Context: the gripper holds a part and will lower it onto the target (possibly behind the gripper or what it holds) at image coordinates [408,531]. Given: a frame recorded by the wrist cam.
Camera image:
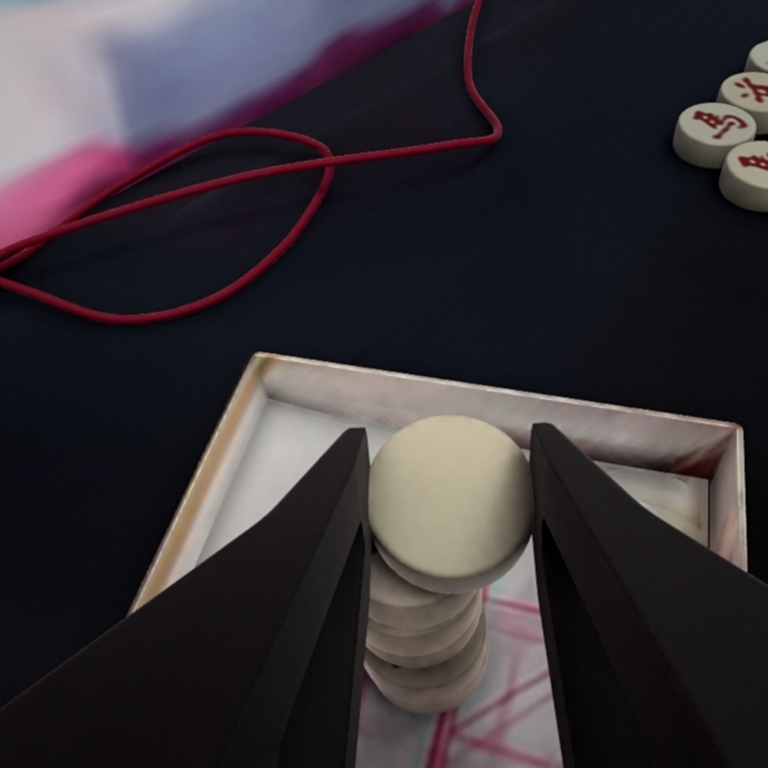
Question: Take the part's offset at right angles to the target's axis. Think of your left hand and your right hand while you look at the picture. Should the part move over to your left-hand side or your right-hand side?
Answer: It should move over to the left-hand side.
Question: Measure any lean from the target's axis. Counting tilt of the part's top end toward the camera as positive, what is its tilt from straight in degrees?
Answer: 10°
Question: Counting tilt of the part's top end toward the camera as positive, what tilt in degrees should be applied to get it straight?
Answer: -10°
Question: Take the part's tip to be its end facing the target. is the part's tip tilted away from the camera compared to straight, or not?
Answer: yes
